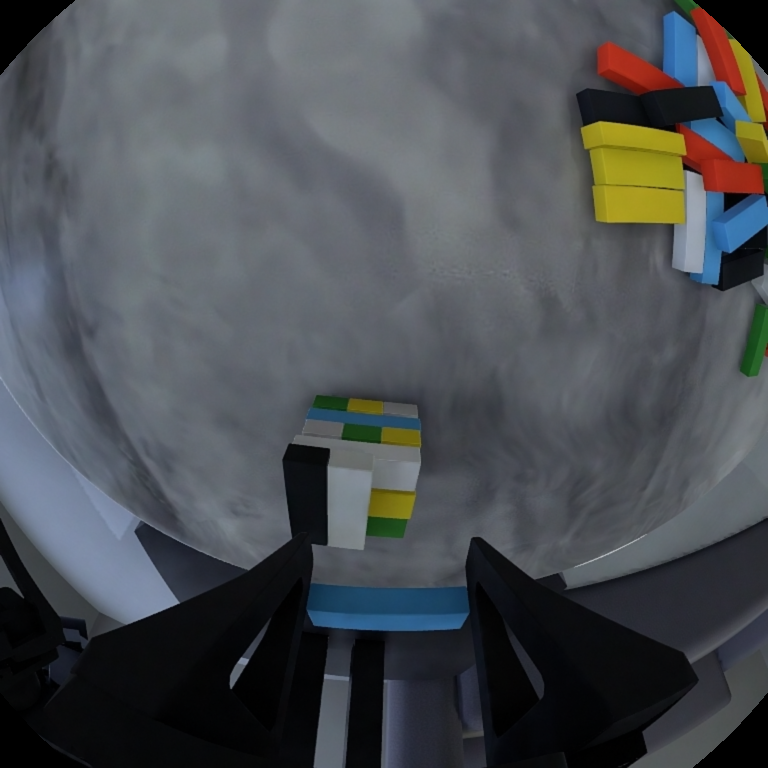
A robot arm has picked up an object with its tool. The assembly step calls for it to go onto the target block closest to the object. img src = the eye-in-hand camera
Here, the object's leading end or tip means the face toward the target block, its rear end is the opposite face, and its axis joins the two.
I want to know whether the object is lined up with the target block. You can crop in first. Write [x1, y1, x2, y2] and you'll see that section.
[260, 450, 470, 660]
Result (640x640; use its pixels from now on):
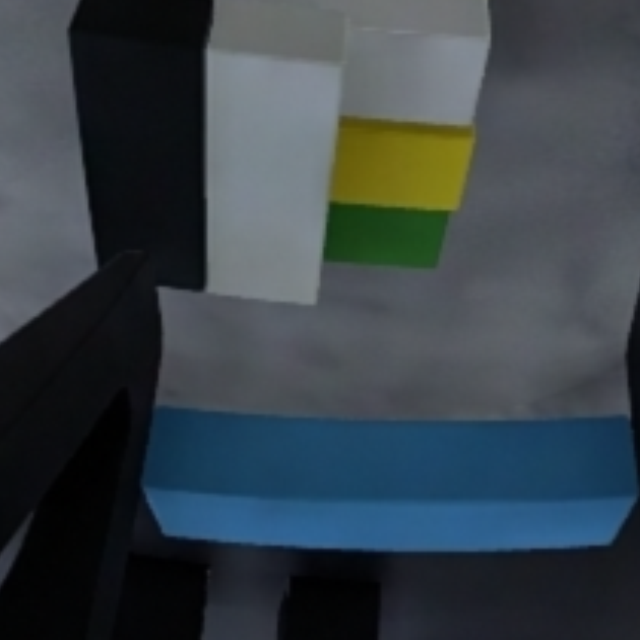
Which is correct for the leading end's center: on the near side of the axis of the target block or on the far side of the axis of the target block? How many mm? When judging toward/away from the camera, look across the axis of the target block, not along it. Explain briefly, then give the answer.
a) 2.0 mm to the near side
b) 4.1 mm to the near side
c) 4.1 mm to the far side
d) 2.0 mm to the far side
Leading end at (390, 448), target block at (398, 173)
Gap along the axis ≈ 44.6 mm
Pushed straight on, it lands at (395, 164)
Its miss has a component of 9.1 px to the near side
Scale that way ≈ 4.59 px/mm
Offset = 9.1 / 4.59 = 2.0 mm
Final answer: a
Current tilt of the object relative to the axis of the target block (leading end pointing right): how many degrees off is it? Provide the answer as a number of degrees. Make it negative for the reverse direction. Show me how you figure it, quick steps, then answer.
Leading end at (390, 448)
10 mm back along its center line: (389, 527)
If it were straight, that would be at (389, 526)
The difference has a component of 0.1 px left
At about 9.44 px/mm, that's 0.1 / 9.44 = 0.0 mm
Its rear end leans asin(0.0 / 10) = 0° that way
Final answer: 0
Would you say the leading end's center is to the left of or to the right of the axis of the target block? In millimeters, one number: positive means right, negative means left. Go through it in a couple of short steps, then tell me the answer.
Leading end at (390, 448), target block at (398, 173)
Gap along the axis ≈ 44.6 mm
Pushed straight on, it lands at (395, 164)
Its miss has a component of 2.7 px left
Scale that way ≈ 7.1 px/mm
Offset = 2.7 / 7.1 = 0.4 mm
Final answer: -0.4
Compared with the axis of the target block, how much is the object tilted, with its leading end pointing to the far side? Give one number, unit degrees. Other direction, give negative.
-1
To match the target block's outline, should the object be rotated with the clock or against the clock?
with
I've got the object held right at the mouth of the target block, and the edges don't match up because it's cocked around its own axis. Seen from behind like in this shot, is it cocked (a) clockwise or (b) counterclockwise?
b
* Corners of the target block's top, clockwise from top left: (331, 128), (476, 138), (459, 213), (325, 204)
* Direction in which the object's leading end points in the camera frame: [0.02, -0.49, 0.87]
